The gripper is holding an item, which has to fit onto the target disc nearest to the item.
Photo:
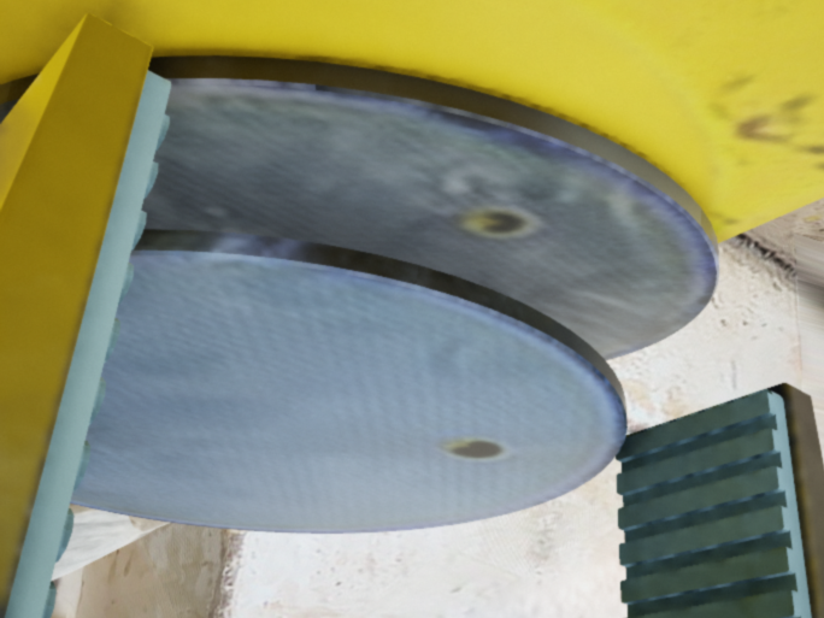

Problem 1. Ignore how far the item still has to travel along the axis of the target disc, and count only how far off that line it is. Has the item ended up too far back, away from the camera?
Yes
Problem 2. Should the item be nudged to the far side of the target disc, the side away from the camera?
No
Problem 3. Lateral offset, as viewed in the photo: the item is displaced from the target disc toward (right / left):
Left
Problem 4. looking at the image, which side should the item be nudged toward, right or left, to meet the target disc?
right
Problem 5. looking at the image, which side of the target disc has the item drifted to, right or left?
left
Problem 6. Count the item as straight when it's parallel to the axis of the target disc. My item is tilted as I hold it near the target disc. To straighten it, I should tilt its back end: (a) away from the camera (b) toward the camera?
a
